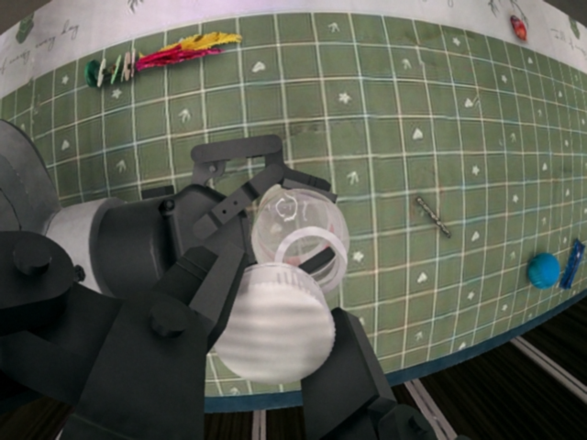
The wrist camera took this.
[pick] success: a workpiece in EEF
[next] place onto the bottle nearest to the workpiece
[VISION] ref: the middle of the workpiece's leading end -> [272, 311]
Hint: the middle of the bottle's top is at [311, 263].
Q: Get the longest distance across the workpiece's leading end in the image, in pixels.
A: 105 px
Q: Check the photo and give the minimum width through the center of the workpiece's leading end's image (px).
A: 92 px
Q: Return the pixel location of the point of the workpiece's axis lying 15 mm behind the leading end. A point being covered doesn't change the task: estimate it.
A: [273, 339]
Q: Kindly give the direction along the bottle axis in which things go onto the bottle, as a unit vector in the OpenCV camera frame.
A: [-0.08, -0.16, 0.98]
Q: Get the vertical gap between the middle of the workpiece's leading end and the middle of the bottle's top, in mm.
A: 43.6 mm
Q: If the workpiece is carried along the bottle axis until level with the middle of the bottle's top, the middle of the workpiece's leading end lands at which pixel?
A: [271, 265]
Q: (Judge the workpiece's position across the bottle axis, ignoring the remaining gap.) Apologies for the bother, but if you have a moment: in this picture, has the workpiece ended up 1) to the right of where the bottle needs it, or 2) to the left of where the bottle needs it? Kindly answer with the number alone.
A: 2
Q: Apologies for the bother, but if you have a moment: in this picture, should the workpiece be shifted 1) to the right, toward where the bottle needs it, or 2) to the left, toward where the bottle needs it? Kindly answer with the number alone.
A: 1
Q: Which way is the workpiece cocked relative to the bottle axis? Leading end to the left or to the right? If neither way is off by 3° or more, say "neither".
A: neither
